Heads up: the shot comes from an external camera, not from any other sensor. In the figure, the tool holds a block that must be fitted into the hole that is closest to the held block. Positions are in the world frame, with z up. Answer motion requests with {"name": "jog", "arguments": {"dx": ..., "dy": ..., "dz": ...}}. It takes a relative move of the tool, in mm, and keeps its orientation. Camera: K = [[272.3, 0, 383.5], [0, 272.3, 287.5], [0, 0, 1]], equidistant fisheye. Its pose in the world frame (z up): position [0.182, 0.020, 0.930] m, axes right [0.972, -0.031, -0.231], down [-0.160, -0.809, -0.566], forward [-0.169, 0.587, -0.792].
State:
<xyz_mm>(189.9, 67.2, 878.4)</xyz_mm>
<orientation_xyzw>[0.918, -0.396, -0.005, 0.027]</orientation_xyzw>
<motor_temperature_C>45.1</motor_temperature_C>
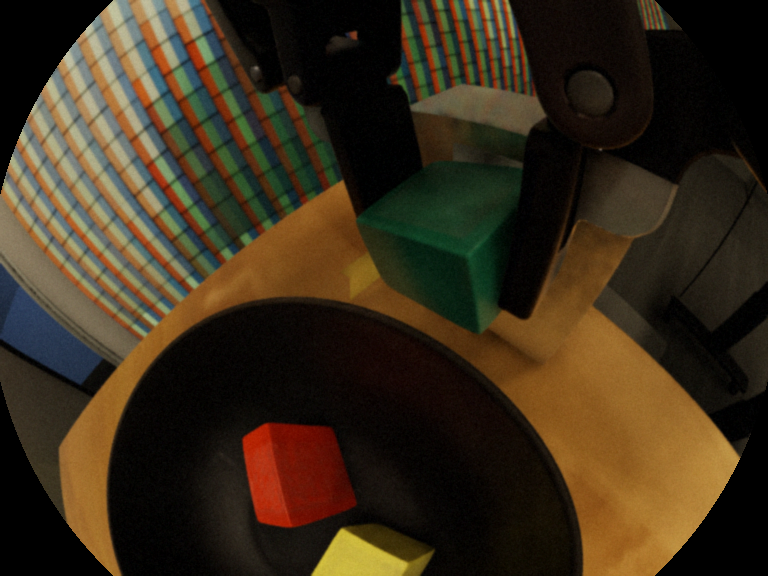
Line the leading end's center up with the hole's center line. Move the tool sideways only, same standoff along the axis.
{"name": "jog", "arguments": {"dx": 1.6, "dy": -1.8, "dz": 0.2}}
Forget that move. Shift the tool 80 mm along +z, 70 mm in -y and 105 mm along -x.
{"name": "jog", "arguments": {"dx": -105.0, "dy": -70.0, "dz": 80.0}}
